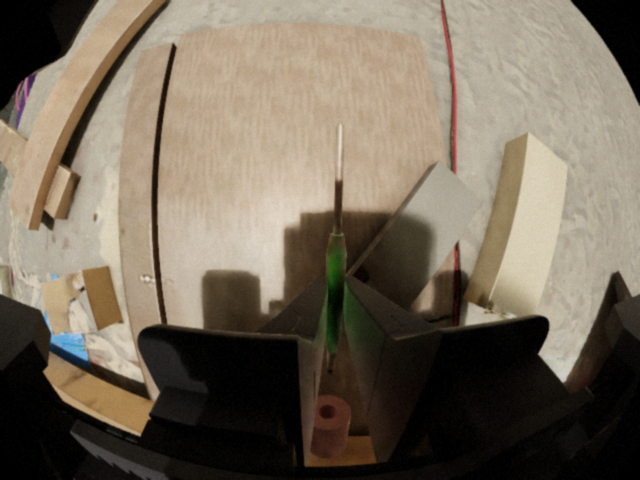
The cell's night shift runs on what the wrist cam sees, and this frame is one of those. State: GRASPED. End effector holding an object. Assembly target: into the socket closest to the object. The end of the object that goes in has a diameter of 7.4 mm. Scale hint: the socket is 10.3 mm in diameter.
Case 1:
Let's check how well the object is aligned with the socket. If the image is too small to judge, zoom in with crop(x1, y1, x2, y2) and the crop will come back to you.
crop(260, 320, 380, 440)
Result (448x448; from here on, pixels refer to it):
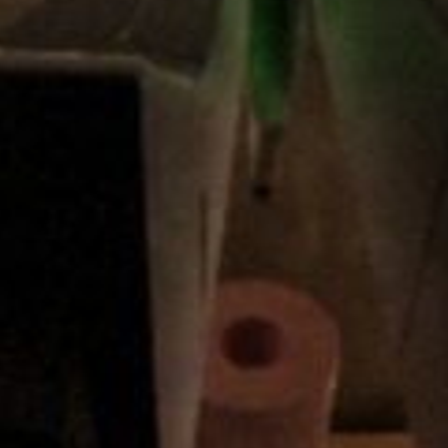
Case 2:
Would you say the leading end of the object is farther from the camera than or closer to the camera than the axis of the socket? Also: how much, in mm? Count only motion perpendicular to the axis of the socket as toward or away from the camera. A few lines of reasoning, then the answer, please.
Leading end at (263, 195), socket at (252, 342)
Gap along the axis ≈ 31.8 mm
Pushed straight in, it lands at (256, 331)
Its miss has a component of 11.8 px farther from the camera
Scale that way ≈ 5.0 px/mm
Offset = 11.8 / 5.0 = 2.4 mm
Answer: farther, 2.4 mm
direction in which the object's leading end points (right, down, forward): [-0.02, 0.96, 0.27]
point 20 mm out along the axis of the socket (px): (256, 263)
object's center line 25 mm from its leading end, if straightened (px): (269, 52)
